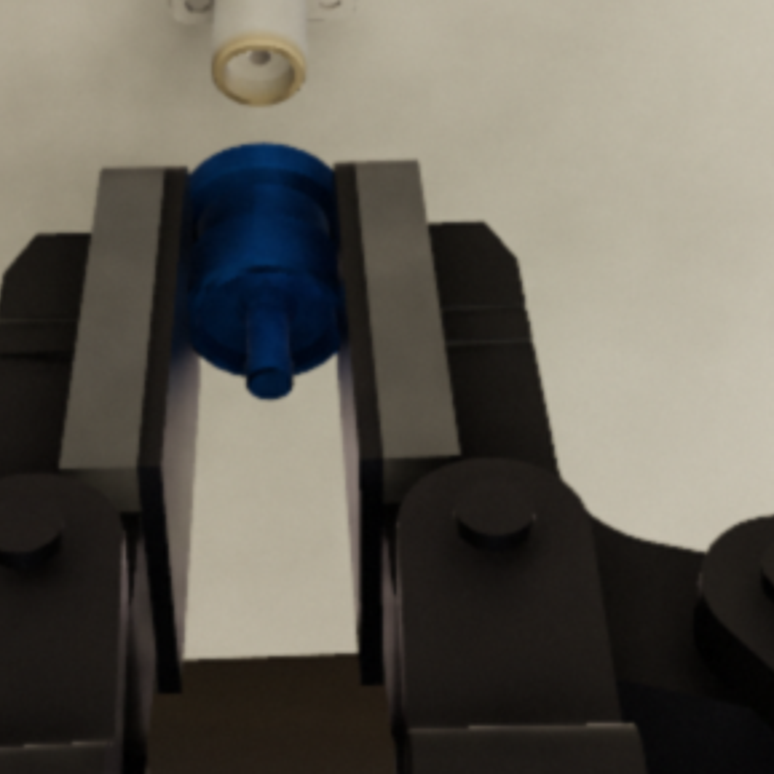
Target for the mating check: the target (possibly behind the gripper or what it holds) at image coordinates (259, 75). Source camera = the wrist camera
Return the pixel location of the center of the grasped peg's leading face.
[263, 201]
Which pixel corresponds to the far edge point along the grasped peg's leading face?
[264, 263]
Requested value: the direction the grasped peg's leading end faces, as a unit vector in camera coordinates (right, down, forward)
[-0.06, -0.68, 0.73]
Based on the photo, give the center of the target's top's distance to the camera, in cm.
17.4 cm
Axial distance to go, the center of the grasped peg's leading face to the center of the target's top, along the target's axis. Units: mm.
10.0 mm
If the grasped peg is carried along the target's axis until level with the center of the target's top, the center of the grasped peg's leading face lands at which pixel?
[261, 113]
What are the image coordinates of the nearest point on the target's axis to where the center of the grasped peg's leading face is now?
[261, 164]
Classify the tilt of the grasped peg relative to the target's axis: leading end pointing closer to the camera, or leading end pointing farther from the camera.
farther
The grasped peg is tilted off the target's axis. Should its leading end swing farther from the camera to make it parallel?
no
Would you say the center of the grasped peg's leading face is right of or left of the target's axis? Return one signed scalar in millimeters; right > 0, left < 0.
0.1
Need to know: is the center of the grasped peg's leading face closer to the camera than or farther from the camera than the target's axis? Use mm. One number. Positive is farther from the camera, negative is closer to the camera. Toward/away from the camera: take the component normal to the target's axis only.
4.7
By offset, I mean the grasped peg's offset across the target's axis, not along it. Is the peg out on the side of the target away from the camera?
Yes
